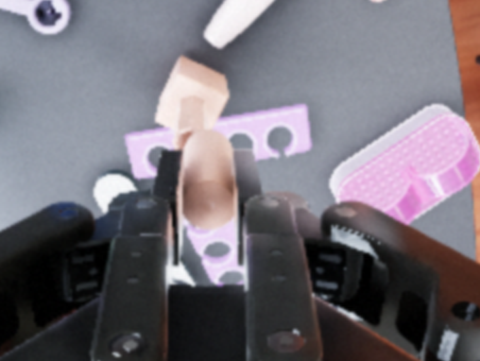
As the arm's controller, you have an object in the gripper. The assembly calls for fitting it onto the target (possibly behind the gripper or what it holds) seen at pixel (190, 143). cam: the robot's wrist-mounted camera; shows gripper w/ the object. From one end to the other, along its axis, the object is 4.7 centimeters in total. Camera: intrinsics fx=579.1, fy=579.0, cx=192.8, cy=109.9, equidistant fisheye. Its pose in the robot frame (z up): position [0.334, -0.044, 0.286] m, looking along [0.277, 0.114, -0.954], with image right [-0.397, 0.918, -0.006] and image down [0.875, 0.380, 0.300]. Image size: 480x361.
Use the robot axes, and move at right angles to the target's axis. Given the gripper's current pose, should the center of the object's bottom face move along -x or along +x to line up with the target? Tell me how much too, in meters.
+x, 0.001 m
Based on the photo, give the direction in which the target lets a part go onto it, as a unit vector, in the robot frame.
[0.00, 0.00, -1.00]
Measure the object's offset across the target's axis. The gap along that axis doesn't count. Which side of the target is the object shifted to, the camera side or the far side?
The far side, 2 mm.
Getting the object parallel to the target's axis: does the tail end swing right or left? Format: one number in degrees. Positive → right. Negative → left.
1
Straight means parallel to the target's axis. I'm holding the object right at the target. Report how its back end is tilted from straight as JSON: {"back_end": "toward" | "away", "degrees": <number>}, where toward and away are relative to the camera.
{"back_end": "toward", "degrees": 2}
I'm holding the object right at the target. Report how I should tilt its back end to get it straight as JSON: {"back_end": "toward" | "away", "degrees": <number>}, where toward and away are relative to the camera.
{"back_end": "away", "degrees": 2}
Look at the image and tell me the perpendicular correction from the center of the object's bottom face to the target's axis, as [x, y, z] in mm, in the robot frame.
[0.9, -6.6, 0.0]
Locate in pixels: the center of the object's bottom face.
(208, 152)
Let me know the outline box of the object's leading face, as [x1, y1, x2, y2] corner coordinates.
[184, 129, 232, 174]
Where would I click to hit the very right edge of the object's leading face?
(232, 152)
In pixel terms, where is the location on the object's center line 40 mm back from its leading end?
(208, 196)
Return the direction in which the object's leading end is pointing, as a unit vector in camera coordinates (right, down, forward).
[0.02, -0.27, 0.96]
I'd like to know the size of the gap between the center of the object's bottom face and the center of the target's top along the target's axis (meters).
0.004 m
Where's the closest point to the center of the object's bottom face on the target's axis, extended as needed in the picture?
(190, 147)
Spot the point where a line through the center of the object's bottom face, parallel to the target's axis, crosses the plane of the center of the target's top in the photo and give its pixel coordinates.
(208, 148)
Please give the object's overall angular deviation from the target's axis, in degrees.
2°
